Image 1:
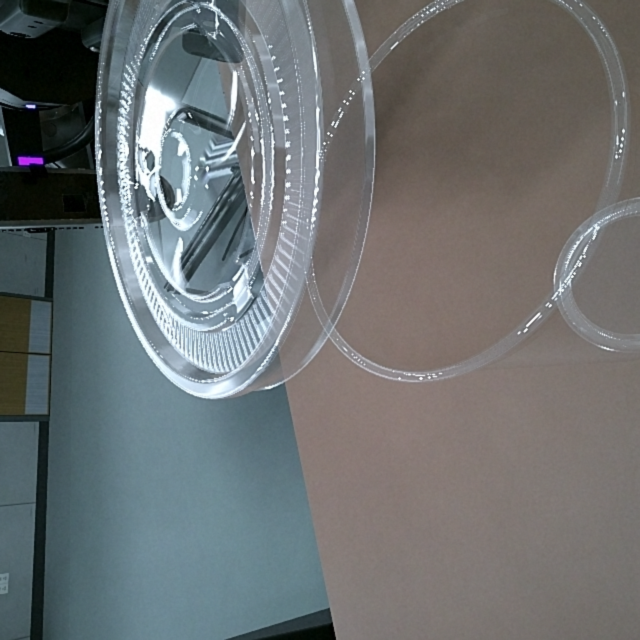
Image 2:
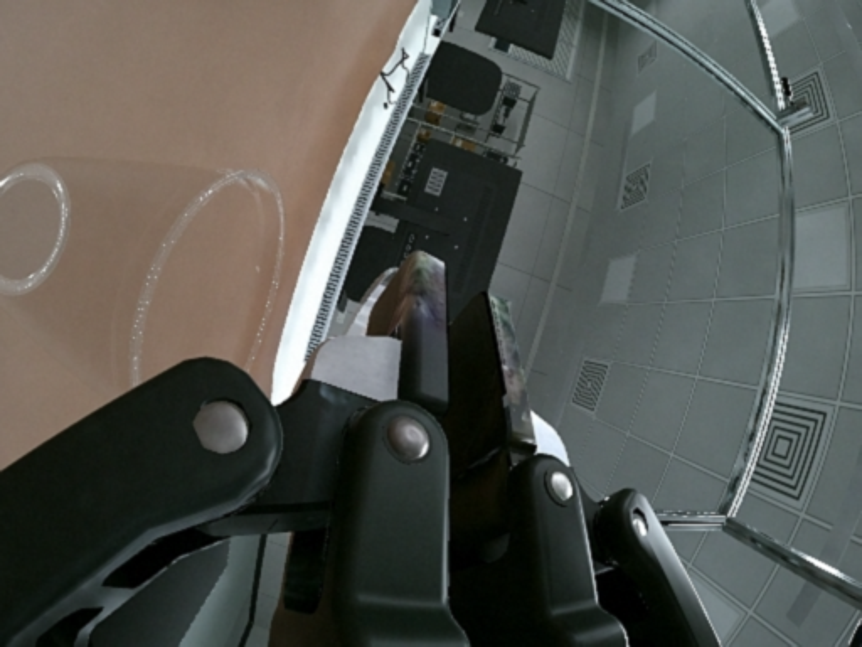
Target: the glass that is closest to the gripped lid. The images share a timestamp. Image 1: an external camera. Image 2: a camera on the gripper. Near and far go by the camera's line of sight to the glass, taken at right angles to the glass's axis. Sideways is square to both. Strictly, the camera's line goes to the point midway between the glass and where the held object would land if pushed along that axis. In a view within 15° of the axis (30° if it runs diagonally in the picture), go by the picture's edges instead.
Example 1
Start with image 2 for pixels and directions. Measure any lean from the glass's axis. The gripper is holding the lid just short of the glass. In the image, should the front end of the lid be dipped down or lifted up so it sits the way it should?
down
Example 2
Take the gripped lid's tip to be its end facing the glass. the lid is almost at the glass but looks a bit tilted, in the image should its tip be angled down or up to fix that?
its tip should be angled down.
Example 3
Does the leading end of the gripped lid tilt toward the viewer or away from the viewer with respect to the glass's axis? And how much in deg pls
Toward, 14.3°
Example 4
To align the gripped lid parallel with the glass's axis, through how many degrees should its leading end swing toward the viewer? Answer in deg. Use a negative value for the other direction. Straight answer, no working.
-14.3
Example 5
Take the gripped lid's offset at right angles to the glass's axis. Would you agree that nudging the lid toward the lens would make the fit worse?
Yes
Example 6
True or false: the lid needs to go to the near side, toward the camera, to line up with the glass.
False
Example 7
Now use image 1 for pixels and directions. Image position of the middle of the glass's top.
[411, 186]
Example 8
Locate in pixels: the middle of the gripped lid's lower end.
[215, 174]
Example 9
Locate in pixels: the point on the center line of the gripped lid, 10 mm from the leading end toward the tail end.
[173, 171]
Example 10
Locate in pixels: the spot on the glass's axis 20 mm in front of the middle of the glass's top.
[351, 161]
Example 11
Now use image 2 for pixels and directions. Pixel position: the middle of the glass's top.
[228, 314]
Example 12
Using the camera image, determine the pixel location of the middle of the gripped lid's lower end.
[329, 415]
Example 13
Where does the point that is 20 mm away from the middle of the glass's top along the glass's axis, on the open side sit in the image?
[279, 333]
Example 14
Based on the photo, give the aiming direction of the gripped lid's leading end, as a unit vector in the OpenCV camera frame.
[-0.86, -0.38, -0.33]
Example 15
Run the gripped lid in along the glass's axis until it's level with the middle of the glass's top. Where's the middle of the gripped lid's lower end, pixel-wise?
[207, 370]
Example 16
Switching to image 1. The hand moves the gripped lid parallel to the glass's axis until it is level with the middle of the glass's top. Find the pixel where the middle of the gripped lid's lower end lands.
[358, 220]
